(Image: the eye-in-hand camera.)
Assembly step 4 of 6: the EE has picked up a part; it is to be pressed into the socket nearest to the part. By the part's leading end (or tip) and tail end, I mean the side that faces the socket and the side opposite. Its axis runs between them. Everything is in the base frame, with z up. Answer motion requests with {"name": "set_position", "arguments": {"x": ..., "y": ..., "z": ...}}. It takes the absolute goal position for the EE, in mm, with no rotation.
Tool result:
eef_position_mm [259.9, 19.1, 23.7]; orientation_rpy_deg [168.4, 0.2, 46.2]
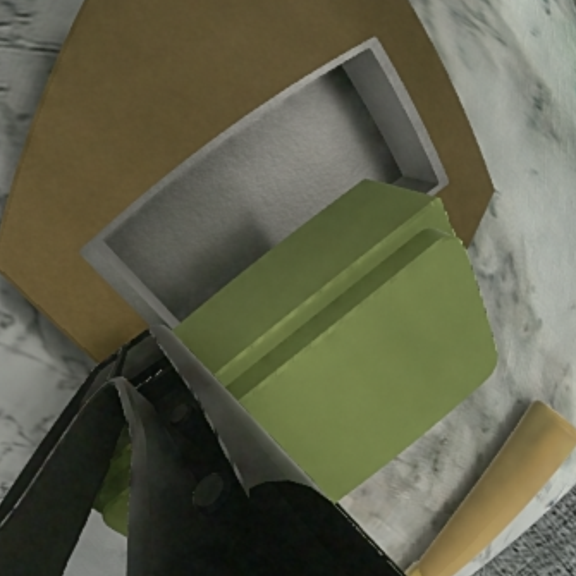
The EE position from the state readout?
[259.9, 19.1, 23.7]
